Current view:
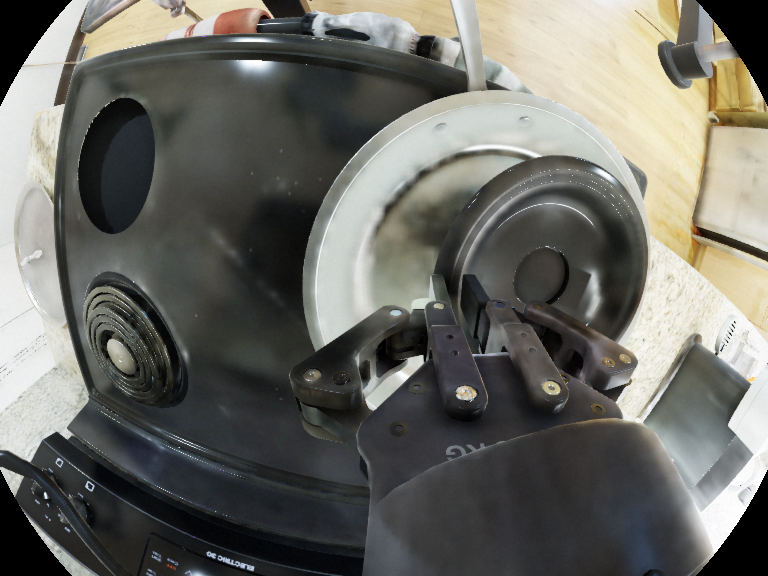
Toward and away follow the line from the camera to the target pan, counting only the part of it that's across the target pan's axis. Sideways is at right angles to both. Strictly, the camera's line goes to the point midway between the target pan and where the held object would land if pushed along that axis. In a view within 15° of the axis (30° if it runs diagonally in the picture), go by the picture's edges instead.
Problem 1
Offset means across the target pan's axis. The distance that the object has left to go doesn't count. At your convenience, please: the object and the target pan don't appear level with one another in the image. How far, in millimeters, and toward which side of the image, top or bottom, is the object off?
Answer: Toward the top, 24 mm

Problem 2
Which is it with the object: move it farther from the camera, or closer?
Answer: Move it closer to the camera, 6 mm.

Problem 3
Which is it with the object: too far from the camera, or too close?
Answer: Too far from the camera, 6 mm.
